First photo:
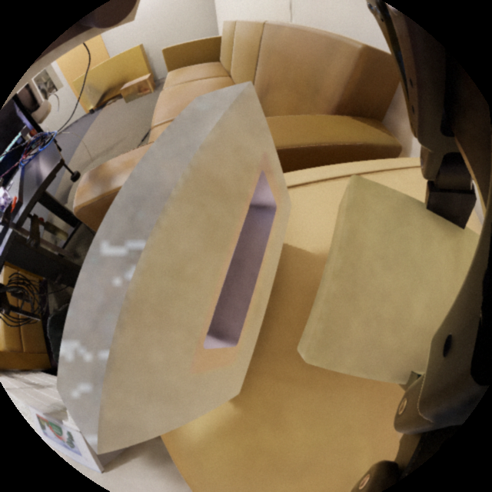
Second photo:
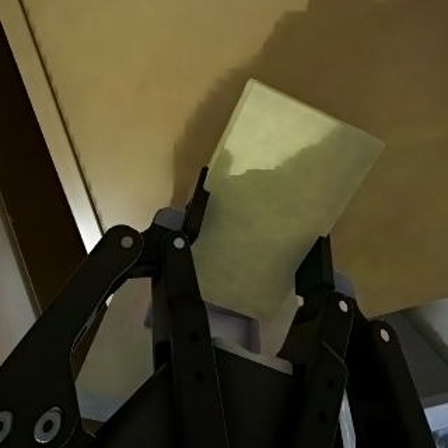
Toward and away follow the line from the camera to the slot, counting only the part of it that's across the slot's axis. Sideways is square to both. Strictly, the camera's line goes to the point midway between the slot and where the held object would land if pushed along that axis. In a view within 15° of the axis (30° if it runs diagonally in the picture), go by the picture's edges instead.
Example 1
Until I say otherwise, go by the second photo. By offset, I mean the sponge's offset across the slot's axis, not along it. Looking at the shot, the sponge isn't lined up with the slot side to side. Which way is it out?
Left
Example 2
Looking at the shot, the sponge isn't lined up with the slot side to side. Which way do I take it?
Right
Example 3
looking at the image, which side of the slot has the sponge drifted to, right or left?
left
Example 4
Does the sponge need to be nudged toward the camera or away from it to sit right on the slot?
Away from it
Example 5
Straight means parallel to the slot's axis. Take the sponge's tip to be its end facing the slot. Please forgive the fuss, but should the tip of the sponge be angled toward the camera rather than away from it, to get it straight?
No
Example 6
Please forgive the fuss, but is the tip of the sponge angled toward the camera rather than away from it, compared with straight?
Yes
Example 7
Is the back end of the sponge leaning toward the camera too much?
No
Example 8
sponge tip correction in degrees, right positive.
1.9
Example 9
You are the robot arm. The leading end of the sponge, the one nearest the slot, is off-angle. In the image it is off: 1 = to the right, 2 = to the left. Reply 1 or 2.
2
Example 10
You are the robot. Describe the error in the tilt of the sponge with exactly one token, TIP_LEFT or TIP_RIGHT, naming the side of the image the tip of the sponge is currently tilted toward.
TIP_LEFT
